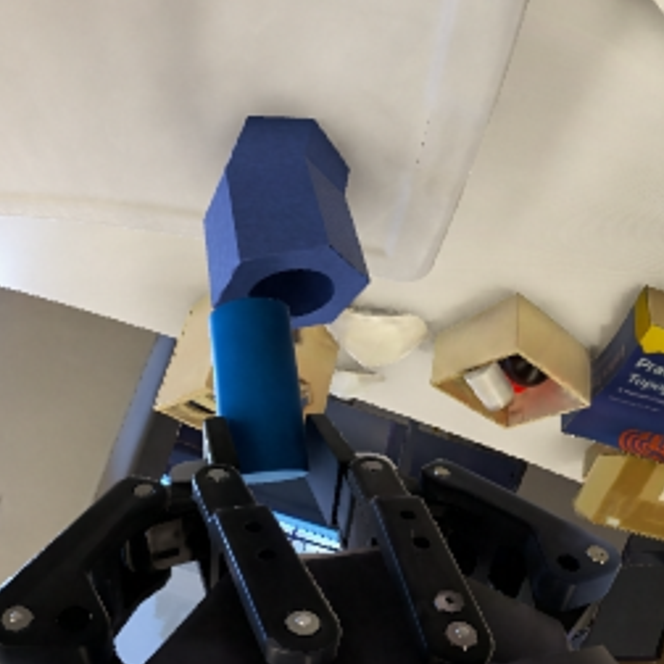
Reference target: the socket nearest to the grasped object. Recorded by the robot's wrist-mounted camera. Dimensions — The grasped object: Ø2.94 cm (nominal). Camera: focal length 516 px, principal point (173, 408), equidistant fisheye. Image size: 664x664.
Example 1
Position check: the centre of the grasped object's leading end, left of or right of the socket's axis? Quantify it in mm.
left, 17.0 mm
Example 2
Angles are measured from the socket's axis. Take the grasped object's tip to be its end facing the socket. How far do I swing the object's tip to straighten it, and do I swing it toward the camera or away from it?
6.3°, away from the camera
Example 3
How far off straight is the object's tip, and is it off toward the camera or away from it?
6.3°, toward the camera
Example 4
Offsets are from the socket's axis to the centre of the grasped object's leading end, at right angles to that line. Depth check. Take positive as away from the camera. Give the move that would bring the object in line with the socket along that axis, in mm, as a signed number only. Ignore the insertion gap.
+8.9
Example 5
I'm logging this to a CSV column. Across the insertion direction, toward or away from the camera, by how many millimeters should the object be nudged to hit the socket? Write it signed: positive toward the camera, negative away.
-8.9
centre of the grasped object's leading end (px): (249, 314)
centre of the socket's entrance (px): (291, 295)
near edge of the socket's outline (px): (289, 269)
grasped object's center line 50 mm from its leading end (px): (263, 451)
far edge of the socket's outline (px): (293, 317)
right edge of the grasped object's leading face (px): (289, 309)
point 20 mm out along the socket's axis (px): (299, 340)
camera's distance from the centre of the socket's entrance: 20.2 cm
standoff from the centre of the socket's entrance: 11.3 mm
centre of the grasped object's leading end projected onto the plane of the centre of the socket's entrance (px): (245, 289)
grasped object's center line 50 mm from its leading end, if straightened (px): (264, 447)
